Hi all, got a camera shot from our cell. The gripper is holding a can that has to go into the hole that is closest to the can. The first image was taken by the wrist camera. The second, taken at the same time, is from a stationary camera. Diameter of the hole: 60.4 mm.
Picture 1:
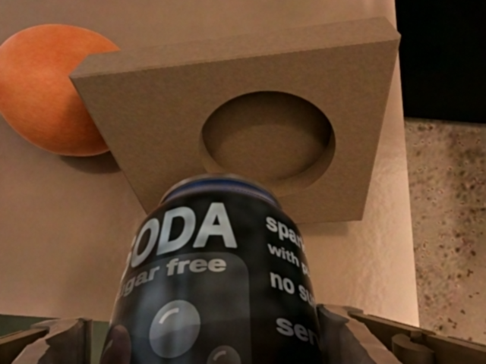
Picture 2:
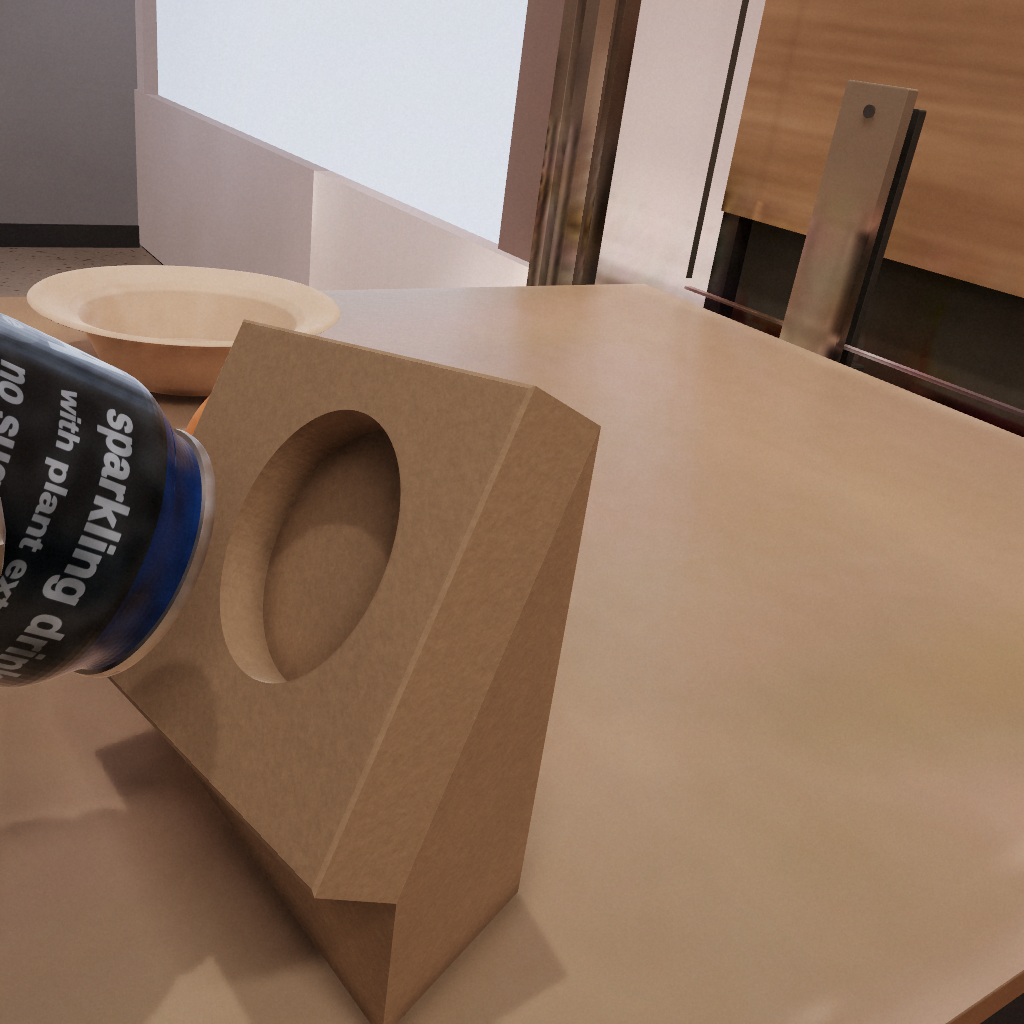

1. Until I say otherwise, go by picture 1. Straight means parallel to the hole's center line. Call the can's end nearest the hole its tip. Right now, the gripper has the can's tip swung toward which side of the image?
Left
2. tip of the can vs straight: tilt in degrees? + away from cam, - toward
+3°
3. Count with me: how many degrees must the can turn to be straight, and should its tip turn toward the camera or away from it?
3 degrees, toward the camera.
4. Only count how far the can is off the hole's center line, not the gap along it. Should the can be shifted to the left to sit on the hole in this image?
No
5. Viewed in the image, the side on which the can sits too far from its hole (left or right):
Left
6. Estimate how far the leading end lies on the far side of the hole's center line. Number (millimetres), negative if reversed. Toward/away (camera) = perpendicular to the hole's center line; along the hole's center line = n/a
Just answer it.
19.3
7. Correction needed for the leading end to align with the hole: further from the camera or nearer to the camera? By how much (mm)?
19.3 mm nearer
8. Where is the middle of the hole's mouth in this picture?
[265, 152]
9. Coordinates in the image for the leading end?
[221, 218]
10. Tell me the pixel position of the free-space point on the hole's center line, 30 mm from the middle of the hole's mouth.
[266, 203]
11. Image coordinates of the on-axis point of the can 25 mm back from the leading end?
[219, 269]
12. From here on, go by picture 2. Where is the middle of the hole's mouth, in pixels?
[303, 541]
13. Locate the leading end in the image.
[135, 551]
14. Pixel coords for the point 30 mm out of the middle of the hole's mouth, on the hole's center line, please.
[177, 495]
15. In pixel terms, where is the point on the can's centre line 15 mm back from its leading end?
[69, 528]
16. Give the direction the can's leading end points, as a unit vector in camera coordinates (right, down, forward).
[0.60, 0.33, 0.73]
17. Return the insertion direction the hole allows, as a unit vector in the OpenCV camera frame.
[0.66, 0.32, 0.68]
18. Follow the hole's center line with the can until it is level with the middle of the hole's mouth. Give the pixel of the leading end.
[230, 581]
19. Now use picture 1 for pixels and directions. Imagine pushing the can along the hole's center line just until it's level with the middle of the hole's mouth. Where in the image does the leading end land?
[225, 180]
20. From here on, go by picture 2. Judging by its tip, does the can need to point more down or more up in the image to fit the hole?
up
